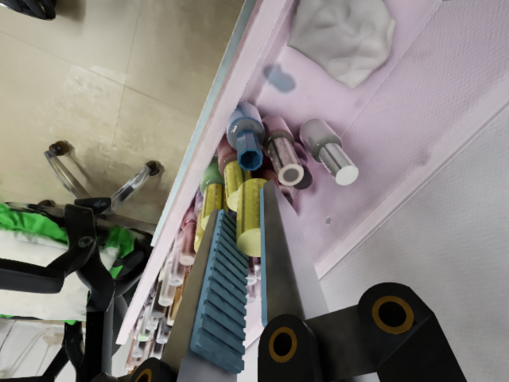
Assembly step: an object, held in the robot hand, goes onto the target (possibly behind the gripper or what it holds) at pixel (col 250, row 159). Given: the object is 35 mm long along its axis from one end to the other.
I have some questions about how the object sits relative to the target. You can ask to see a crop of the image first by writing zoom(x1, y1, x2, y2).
zoom(180, 110, 320, 250)
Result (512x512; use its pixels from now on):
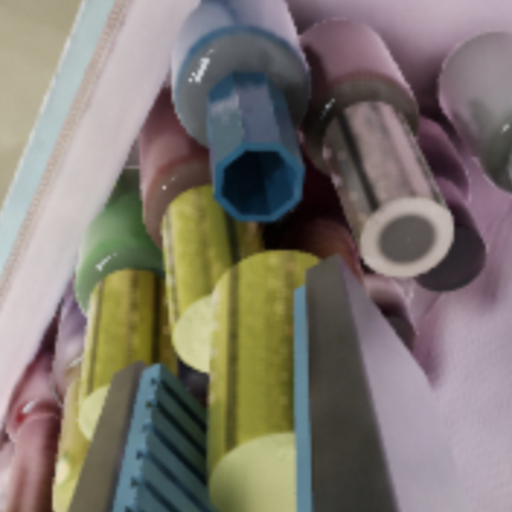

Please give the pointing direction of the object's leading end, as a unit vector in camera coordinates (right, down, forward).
[-0.03, -0.63, 0.77]

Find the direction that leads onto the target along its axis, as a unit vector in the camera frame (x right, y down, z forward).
[-0.10, -0.59, 0.80]

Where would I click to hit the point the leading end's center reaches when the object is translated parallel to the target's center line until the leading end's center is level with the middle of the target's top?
(265, 216)

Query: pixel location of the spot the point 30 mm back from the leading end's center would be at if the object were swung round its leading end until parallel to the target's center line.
(306, 447)

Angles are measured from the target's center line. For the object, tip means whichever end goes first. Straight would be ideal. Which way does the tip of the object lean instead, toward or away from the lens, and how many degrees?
Toward the lens, 2.8°

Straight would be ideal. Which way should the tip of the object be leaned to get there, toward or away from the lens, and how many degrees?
Away from the lens, 2.8°

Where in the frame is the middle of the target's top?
(258, 183)

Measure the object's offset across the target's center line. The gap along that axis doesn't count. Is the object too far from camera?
Yes

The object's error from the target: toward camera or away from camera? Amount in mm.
Away from camera, 6.8 mm.

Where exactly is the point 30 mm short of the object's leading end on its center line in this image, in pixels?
(290, 457)

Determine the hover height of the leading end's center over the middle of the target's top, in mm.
25.9 mm

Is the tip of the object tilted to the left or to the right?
The tip is tilted to the right.

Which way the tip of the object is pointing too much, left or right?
It points too much to the right.

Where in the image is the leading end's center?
(280, 303)
